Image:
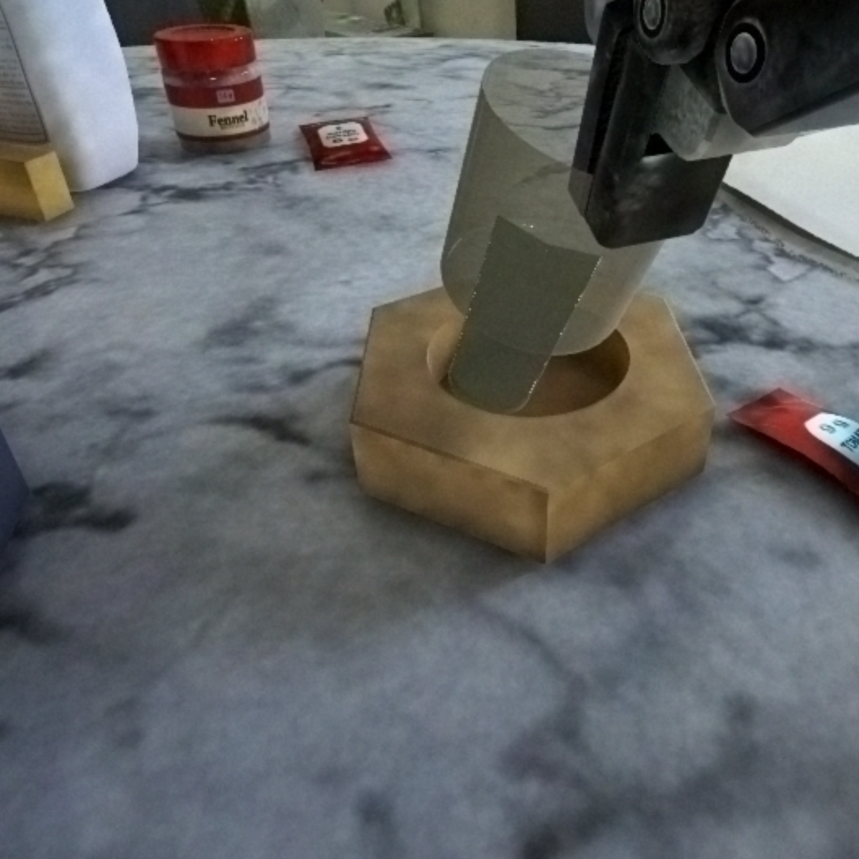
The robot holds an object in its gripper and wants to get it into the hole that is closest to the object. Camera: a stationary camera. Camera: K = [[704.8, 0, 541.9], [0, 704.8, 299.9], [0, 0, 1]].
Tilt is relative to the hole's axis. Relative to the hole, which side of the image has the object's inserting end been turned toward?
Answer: Left
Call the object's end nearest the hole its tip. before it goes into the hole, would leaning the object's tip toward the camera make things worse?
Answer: no
